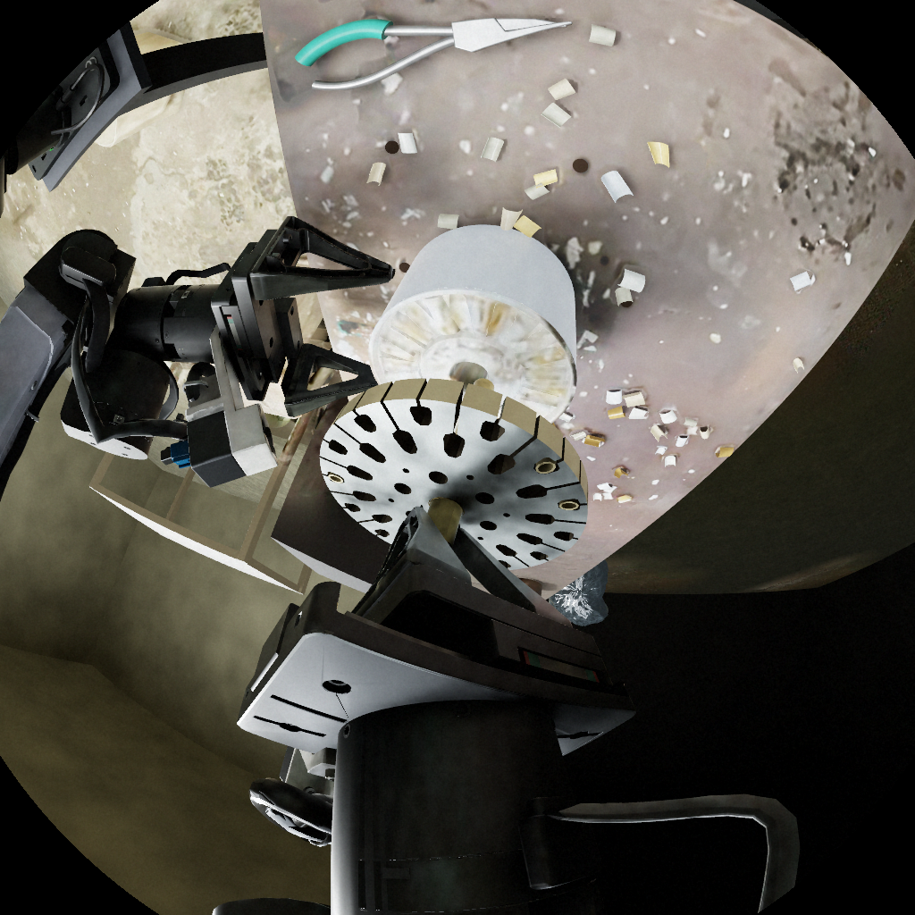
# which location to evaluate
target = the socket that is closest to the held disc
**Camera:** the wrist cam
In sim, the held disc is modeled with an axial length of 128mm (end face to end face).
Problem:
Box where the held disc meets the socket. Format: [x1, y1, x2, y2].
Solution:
[410, 340, 540, 470]
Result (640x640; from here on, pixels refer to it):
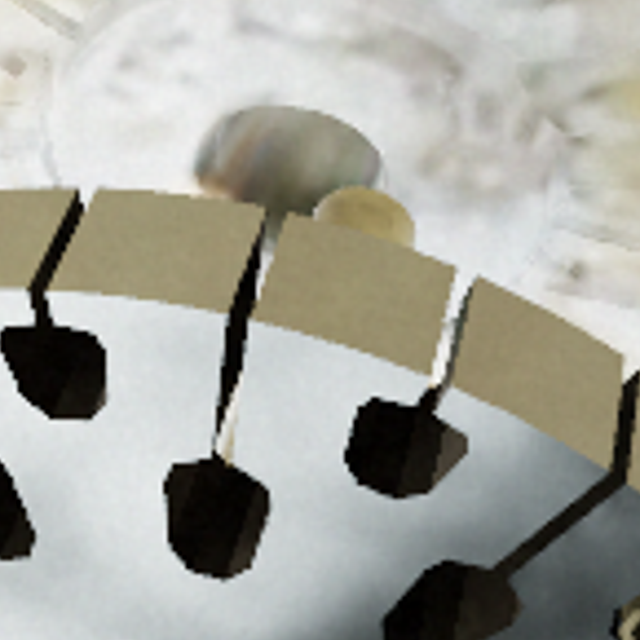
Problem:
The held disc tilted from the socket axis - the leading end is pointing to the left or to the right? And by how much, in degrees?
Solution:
3° right
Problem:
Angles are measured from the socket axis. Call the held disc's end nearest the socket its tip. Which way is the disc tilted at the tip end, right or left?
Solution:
Right
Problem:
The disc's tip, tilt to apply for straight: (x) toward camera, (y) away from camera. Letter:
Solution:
x
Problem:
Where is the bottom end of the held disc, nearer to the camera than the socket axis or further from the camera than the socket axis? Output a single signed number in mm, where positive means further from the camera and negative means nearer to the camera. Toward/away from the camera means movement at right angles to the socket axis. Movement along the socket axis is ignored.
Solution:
-1.7
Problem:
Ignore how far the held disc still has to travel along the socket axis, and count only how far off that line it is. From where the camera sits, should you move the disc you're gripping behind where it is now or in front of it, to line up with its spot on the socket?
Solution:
Behind
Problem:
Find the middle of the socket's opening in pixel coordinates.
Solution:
(294, 179)
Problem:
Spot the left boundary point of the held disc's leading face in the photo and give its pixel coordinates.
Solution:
(313, 214)
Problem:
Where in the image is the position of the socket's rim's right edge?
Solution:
(391, 202)
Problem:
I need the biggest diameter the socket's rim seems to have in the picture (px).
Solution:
199
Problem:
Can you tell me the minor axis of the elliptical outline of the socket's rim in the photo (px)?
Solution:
133
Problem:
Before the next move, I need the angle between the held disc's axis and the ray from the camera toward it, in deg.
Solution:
39
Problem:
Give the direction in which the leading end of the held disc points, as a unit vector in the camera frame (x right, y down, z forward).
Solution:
[0.24, -0.73, 0.64]
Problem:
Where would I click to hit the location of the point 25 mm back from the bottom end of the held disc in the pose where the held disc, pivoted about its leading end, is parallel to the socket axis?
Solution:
(330, 386)
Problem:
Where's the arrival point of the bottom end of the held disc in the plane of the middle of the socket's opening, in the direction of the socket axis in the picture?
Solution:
(373, 188)
